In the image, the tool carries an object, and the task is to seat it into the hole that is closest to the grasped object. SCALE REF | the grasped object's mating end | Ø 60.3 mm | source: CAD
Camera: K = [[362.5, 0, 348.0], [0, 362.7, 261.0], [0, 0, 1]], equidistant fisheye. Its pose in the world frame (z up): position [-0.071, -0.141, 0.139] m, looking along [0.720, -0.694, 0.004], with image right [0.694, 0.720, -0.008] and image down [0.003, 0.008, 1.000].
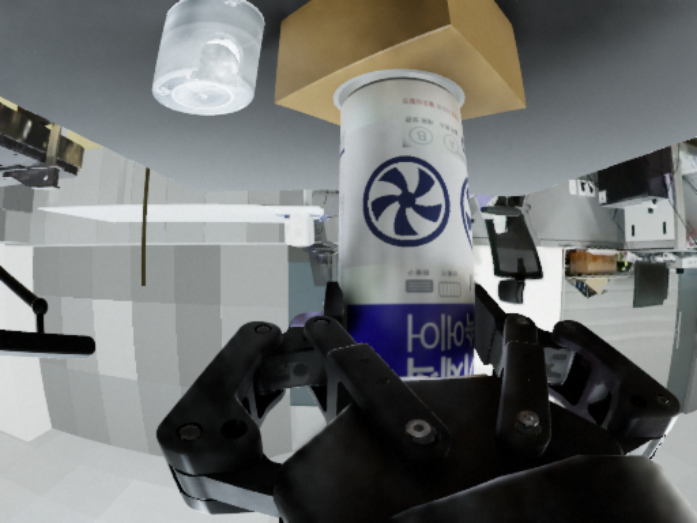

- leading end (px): (400, 109)
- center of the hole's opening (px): (399, 101)
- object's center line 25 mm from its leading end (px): (402, 153)
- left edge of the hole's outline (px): (339, 103)
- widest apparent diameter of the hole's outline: 121 px
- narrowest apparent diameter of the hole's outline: 51 px
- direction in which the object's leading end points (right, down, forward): [0.01, -0.99, 0.15]
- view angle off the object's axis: 57.7°
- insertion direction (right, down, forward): [0.01, -1.00, 0.00]
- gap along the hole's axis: 5.6 mm
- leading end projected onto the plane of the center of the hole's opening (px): (399, 100)
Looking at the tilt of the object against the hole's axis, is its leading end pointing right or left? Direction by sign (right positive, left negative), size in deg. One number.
-1.2
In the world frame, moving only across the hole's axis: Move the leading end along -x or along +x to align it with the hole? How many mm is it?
0.7 mm +x
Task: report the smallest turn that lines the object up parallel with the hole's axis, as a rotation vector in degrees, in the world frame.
[6, 6, 0]
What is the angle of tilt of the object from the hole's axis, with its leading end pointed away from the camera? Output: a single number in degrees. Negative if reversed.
8.6
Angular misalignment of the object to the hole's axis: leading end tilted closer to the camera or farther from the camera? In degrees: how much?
8.6° farther
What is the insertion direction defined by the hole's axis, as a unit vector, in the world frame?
[0.00, 0.00, -1.00]
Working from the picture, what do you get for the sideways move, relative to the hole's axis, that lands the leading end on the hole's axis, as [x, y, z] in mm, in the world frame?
[0.7, -0.9, 0.0]
